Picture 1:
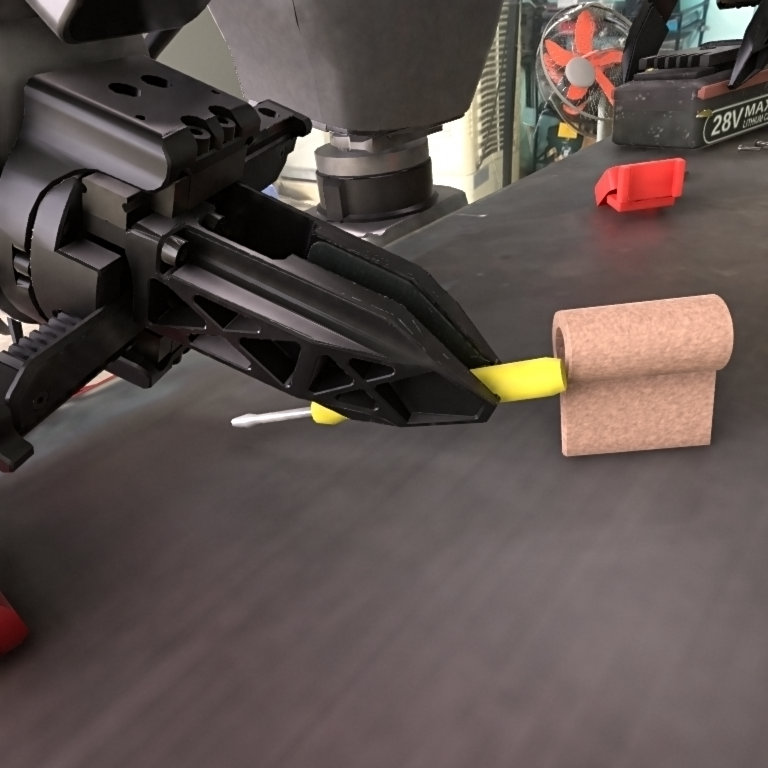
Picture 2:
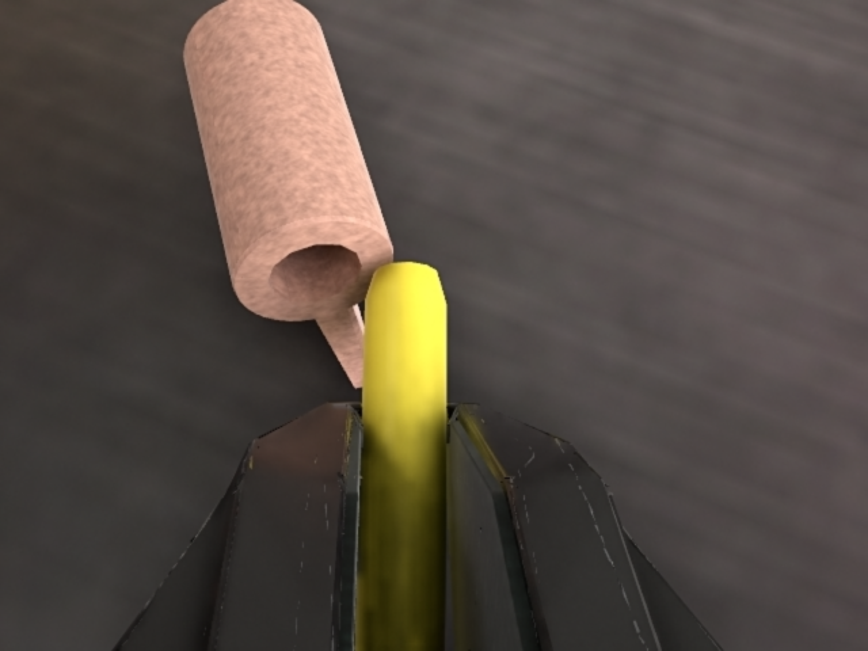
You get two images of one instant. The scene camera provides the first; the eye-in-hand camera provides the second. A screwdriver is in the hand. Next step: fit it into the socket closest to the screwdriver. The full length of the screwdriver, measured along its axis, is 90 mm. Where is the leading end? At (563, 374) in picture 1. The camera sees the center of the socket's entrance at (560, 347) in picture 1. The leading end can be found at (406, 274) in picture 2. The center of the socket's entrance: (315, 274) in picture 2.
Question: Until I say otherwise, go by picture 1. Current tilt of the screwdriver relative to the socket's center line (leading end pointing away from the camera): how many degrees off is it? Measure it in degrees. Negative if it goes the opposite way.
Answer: -20
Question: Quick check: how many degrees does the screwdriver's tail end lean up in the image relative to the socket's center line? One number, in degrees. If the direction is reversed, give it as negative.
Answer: -3
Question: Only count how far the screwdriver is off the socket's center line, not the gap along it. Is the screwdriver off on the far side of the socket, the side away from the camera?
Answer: No
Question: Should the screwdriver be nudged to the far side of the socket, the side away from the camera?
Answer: Yes
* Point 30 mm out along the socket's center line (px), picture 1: (427, 361)
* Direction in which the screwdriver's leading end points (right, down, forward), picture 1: [0.89, -0.14, -0.43]
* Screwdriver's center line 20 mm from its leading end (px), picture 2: (403, 465)
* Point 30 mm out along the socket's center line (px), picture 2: (389, 548)
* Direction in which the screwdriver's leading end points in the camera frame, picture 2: [0.00, -0.94, 0.34]
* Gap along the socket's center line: 1.3 mm
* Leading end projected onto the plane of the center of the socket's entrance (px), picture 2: (402, 264)
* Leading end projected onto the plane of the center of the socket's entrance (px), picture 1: (569, 373)
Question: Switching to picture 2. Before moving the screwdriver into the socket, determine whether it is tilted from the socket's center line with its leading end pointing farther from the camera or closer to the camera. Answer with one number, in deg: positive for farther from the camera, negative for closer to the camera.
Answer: -11
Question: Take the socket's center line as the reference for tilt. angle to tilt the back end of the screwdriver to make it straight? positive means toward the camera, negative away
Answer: +11°
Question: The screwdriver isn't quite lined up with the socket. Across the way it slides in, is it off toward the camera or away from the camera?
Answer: away
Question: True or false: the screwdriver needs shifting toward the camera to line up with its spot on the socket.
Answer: True
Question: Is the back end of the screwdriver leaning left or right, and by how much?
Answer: Left, 17°
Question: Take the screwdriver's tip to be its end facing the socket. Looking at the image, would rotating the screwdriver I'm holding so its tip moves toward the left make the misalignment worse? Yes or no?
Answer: No
